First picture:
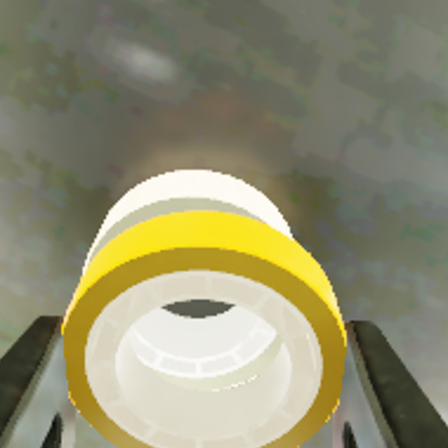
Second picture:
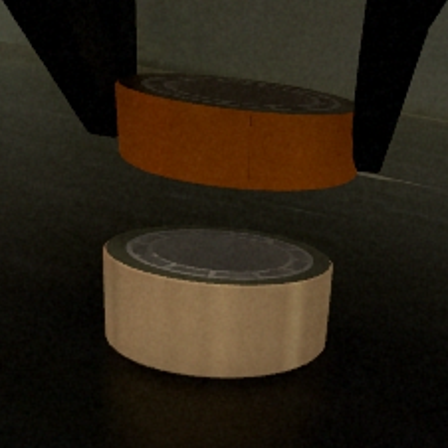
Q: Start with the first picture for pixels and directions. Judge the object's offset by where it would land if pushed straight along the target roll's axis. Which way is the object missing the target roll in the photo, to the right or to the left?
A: It's missing it to the right.

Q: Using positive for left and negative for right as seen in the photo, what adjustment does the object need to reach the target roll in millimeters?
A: +2.4 mm

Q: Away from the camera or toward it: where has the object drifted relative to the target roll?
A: Toward it

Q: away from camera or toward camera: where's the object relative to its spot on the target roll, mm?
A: toward camera, 3.2 mm

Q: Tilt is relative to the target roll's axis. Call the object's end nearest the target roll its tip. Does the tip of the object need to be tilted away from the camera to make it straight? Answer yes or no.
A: yes

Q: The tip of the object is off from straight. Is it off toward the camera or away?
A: toward
